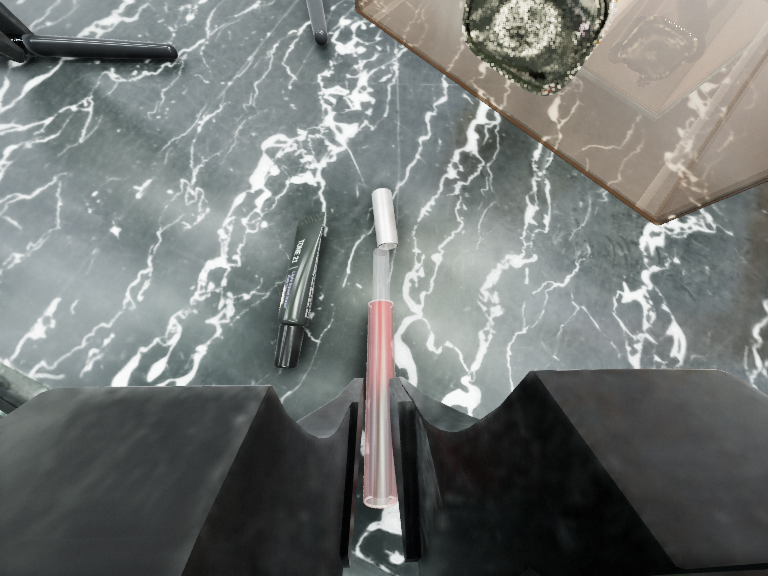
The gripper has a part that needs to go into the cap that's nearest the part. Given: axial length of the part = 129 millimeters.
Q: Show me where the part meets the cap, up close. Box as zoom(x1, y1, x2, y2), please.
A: zoom(330, 220, 430, 320)
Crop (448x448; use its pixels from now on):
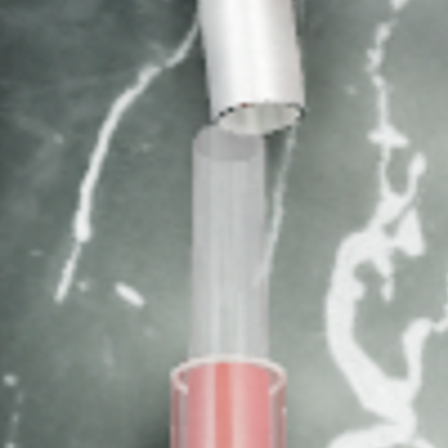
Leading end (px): [229, 143]
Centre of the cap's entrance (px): [259, 118]
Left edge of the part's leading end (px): [193, 144]
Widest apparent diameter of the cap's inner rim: 79 px
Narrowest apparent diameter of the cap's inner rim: 29 px
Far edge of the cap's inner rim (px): [260, 133]
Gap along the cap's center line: 4.0 mm
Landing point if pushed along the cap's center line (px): [226, 117]

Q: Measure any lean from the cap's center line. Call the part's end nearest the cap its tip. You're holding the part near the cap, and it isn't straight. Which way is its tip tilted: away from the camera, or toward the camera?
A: away

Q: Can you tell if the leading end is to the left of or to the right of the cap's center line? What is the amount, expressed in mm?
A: Left, 4.8 mm

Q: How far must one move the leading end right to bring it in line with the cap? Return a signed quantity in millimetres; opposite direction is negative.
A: 4.8

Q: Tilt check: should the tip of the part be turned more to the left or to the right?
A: left
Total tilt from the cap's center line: 14.6°
